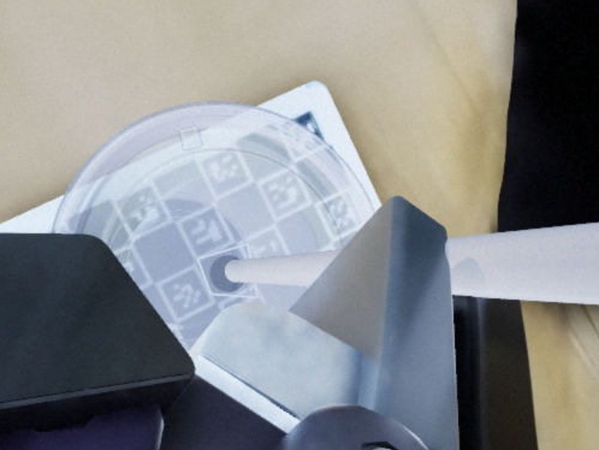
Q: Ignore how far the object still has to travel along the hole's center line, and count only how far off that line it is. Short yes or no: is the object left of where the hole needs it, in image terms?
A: Yes
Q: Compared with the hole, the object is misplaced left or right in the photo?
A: Left
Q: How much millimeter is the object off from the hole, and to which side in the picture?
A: 2.7 mm to the left
